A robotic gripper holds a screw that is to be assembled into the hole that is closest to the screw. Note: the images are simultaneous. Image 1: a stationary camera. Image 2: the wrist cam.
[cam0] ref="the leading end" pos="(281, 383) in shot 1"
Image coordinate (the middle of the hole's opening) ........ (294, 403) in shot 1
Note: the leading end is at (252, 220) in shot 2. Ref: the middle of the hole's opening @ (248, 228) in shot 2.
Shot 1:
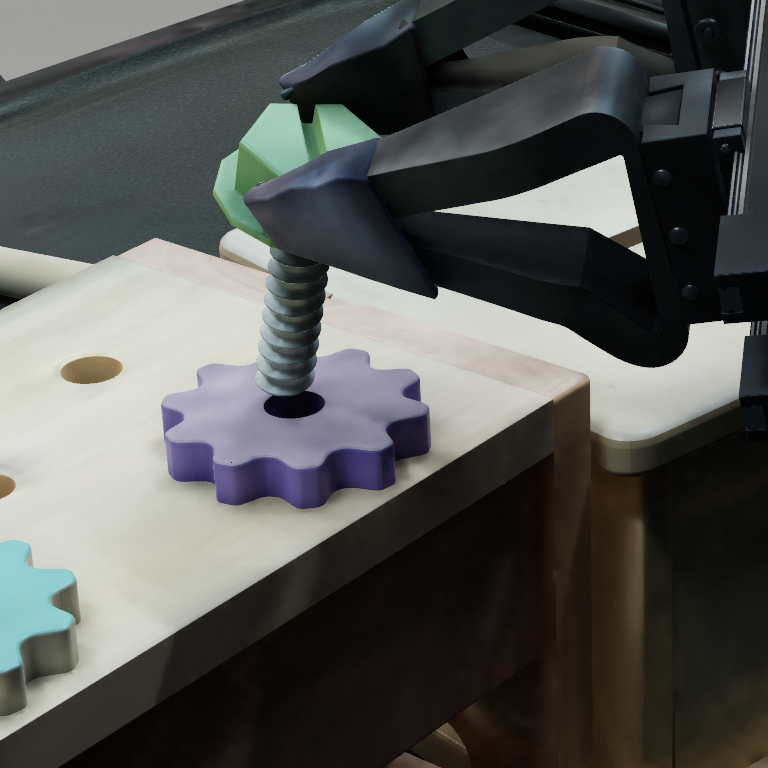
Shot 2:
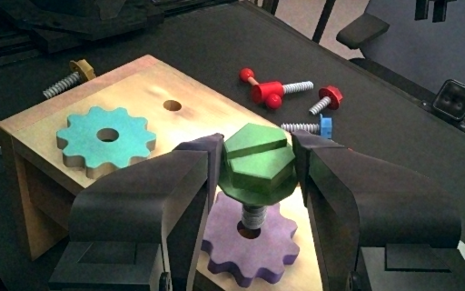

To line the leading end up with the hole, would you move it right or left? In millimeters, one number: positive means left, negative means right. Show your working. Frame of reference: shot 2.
Leading end at (252, 220), hole at (248, 228)
Gap along the axis ≈ 4.0 mm
Pushed straight in, it lands at (250, 225)
Its miss has a component of 0.0 px right
Scale that way ≈ 2.04 px/mm
Offset = 0.0 / 2.04 = 0.0 mm
So: 0.0
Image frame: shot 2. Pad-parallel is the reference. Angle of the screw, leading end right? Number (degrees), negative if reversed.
-2
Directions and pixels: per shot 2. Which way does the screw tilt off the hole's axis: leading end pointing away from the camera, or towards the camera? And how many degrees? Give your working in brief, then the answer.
Leading end at (252, 220)
50 mm back along its center line: (256, 161)
If it were straight, that would be at (282, 144)
The difference has a component of 20.7 px towards the camera
At about 1.59 px/mm, that's 20.7 / 1.59 = 13.0 mm
Its top leans asin(13.0 / 50) = 15° that way, so its leading end points away from the camera
So: Away, 15°
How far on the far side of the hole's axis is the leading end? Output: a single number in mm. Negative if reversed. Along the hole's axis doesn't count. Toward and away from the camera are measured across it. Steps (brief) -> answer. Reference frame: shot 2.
Shot 2: leading end at (252, 220), hole at (248, 228)
Shot 1: leading end at (281, 383), hole at (294, 403)
Let g be the gap along the axis, d the offset away from shot 2's camera, and s the offset to the right in shot 2
s ≈ 0.0 mm
In shot 2 it looks 4.5 mm out along the axis: 0.64 g + 0.77 d = 4.5
In shot 1 it looks -2.1 mm across the axis (right is positive): -0.86 d + 0.5 s = -2.1
Solving: g = 4.1 mm, d = 2.4 mm
So: 2.4
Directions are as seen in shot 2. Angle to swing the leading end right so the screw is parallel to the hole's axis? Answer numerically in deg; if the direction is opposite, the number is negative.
-8
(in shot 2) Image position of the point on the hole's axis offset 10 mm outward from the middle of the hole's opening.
(253, 215)
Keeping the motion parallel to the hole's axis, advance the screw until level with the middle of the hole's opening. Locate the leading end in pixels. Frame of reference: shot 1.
(283, 401)
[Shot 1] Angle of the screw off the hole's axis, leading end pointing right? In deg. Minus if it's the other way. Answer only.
-9
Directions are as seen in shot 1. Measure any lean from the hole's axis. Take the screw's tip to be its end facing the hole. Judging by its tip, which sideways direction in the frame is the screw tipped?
Left
